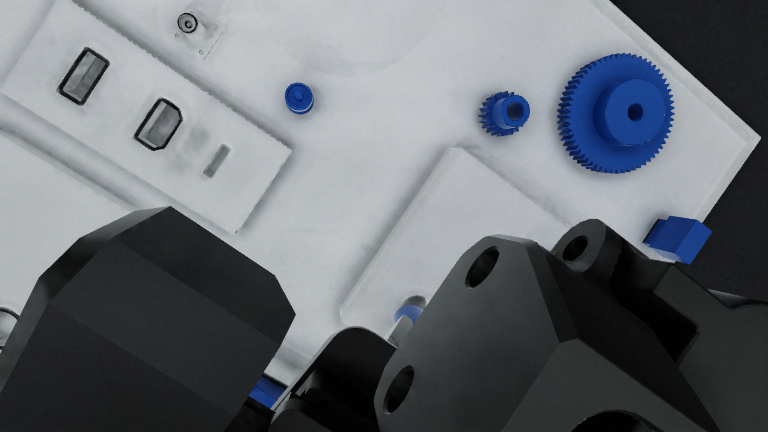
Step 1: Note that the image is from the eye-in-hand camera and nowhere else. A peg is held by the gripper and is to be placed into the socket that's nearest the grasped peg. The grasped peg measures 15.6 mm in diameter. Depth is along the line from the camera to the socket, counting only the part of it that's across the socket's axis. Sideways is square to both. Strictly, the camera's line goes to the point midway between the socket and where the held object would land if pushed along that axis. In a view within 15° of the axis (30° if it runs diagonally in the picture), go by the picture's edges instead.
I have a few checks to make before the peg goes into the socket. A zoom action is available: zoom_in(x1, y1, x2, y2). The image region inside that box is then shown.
zoom_in(340, 270, 450, 380)
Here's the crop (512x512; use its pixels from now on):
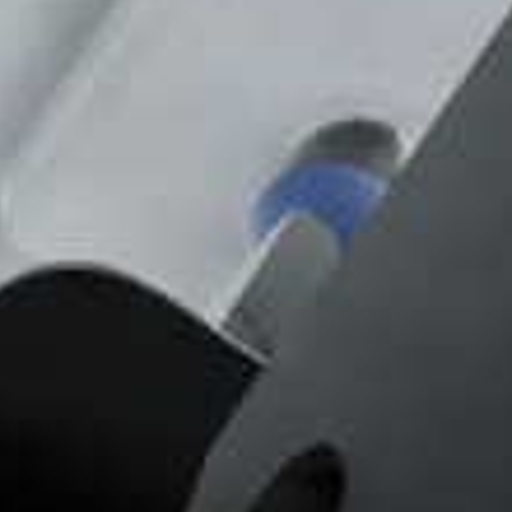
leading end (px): (325, 234)
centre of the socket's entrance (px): (354, 193)
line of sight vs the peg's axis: 23.5°
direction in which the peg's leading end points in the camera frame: [-0.05, -0.16, 0.99]
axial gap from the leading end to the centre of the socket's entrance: 21.2 mm
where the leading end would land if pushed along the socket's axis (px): (285, 164)
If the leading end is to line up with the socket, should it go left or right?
right
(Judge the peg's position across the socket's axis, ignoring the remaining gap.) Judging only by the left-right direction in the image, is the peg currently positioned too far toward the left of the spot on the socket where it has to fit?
Yes
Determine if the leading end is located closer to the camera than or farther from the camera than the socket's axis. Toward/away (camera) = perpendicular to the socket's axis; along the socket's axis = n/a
closer
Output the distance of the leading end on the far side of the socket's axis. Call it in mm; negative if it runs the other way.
-7.0
